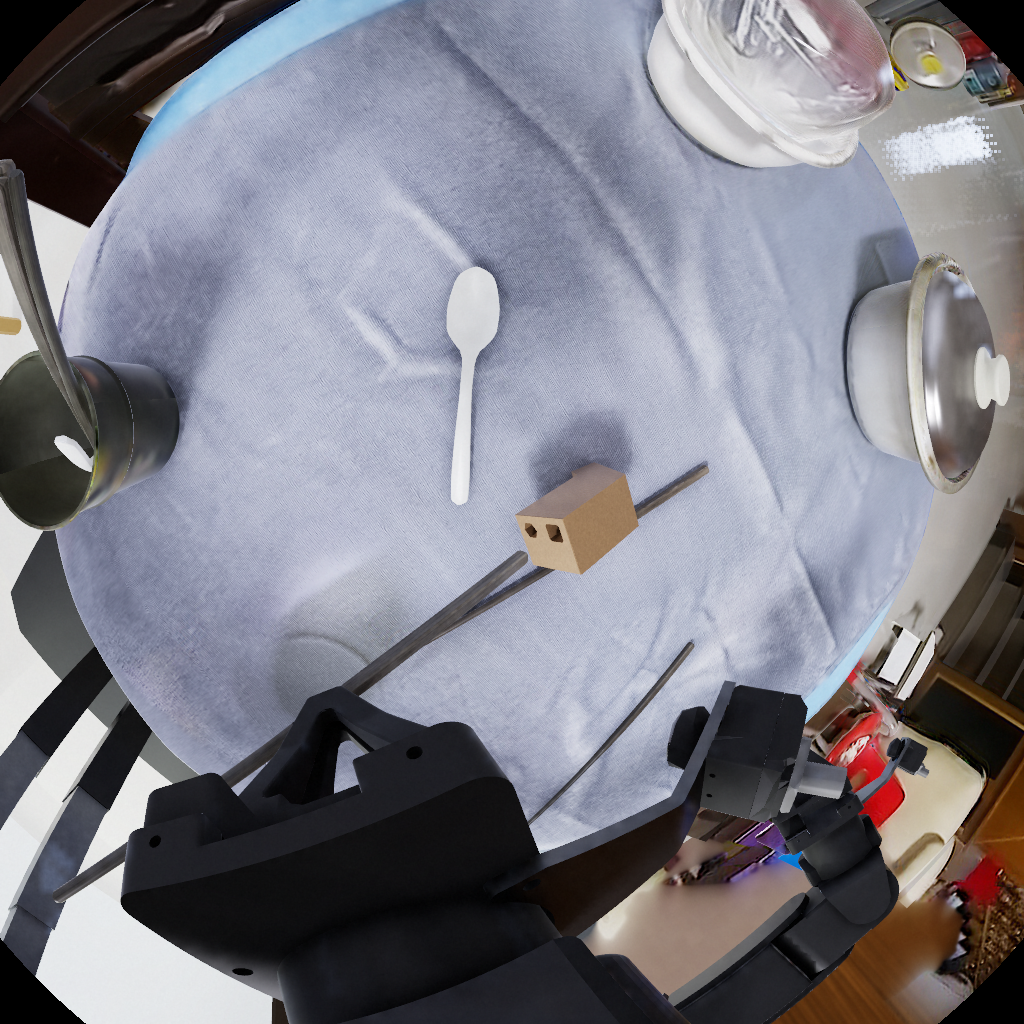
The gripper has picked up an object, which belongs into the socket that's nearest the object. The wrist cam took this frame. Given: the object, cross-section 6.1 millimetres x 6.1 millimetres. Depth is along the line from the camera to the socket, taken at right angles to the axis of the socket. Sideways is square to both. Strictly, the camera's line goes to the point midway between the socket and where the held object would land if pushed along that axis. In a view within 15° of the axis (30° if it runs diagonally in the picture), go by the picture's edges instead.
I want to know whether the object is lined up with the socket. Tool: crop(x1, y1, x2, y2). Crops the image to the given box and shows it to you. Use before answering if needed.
crop(460, 480, 610, 630)
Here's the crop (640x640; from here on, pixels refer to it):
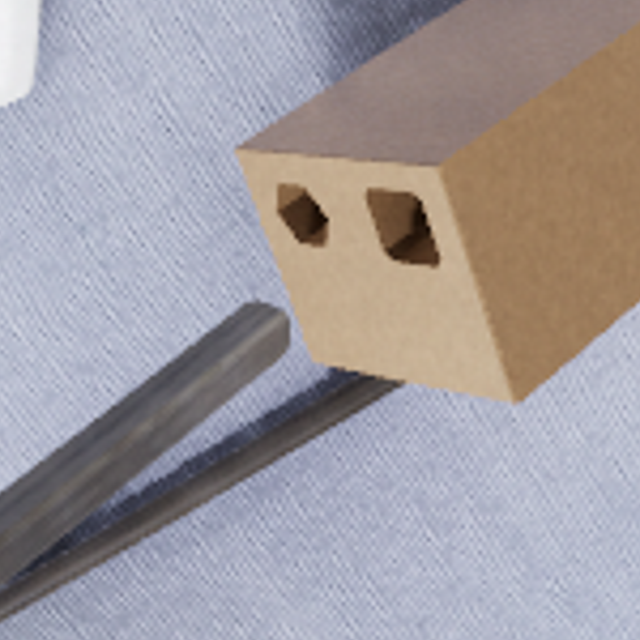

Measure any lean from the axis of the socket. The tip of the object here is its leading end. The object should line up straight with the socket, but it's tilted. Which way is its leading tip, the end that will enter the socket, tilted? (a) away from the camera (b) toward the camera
a

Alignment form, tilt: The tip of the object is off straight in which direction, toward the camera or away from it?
The tip is off straight by 12° away from the camera.

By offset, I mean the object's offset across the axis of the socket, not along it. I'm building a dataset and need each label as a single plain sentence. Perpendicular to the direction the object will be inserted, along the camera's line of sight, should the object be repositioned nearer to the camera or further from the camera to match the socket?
It should be repositioned further from the camera.

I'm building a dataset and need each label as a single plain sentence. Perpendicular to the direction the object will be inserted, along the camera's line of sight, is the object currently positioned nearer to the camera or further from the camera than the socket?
It is positioned nearer to the camera.

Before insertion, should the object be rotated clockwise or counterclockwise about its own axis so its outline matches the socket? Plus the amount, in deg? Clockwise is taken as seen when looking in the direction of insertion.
Hard to tell from this view: somewhere between 8 deg clockwise and 28 deg counterclockwise. I'd look again from closer, or from another side.

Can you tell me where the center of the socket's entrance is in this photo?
[402, 227]

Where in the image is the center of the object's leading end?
[275, 320]

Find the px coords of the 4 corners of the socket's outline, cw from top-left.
[360, 186], [419, 192], [444, 268], [386, 260]

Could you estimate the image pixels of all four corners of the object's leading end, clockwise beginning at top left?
[254, 293], [294, 306], [296, 347], [256, 333]

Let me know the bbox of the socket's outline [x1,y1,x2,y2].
[360, 186, 444, 268]

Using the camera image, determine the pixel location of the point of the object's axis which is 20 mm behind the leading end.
[170, 404]

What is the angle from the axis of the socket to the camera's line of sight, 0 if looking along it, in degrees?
55

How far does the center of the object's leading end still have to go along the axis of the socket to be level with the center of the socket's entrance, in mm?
27 mm

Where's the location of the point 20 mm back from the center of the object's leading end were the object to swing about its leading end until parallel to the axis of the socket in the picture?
[148, 410]

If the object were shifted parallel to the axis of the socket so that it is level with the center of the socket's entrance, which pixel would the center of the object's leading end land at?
[428, 210]
